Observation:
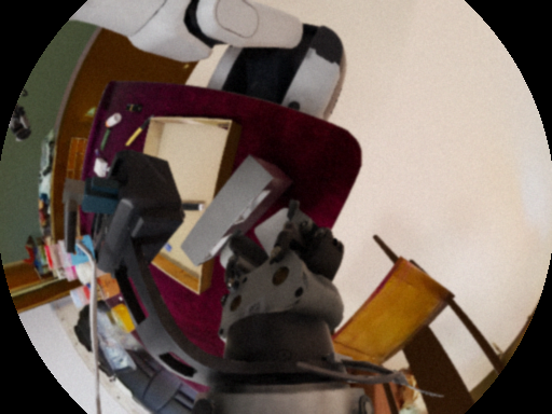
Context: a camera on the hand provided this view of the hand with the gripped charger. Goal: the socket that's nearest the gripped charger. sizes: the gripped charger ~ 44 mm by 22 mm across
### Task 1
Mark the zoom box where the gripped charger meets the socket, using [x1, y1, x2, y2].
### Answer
[210, 170, 320, 280]
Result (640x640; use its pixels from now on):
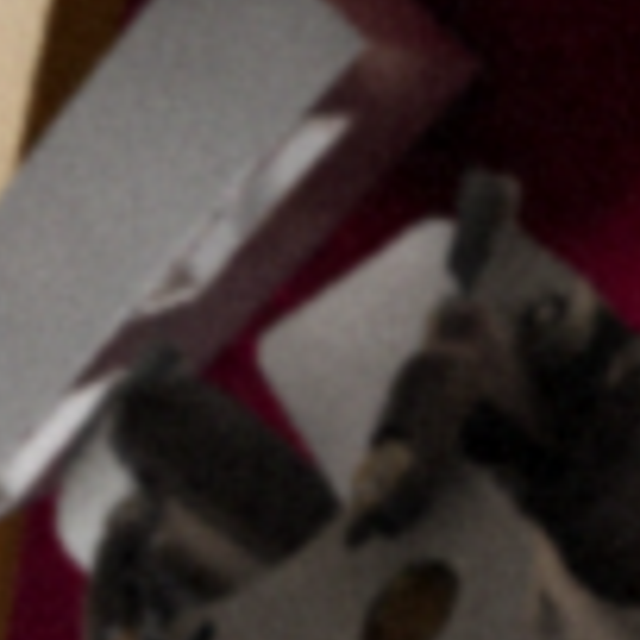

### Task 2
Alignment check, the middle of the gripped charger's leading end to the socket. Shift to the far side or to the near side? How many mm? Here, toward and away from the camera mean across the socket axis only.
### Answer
Hard to tell from this view: probably between 0 mm and 23 mm to the far side. I'd look again from closer, or from another side.

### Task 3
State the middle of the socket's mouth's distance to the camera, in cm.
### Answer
22.0 cm

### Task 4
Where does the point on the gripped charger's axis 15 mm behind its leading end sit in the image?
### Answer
[401, 353]

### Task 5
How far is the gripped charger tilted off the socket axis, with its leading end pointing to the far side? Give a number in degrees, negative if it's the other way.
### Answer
10

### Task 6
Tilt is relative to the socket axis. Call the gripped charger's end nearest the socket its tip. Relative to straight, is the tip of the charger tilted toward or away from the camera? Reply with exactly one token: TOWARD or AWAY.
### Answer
AWAY

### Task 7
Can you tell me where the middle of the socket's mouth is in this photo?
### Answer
[244, 215]

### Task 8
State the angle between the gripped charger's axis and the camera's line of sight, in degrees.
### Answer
73°

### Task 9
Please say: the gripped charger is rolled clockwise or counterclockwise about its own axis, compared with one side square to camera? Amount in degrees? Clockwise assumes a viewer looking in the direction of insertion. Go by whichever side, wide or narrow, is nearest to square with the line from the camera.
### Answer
Counterclockwise, 5°

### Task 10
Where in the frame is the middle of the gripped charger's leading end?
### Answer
[358, 288]

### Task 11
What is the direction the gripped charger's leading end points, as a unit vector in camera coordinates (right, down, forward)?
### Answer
[-0.53, -0.78, 0.33]

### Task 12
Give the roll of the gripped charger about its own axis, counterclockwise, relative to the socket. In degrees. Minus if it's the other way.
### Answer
-16

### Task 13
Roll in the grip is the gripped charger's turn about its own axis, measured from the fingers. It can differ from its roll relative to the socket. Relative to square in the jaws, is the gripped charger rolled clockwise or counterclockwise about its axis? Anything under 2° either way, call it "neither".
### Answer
Clockwise

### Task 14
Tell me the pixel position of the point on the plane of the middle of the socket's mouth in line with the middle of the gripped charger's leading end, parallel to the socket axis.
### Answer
[263, 189]

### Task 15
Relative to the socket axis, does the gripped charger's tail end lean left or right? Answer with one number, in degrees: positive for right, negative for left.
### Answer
-10

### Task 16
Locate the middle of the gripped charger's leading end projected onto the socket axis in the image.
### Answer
[336, 312]
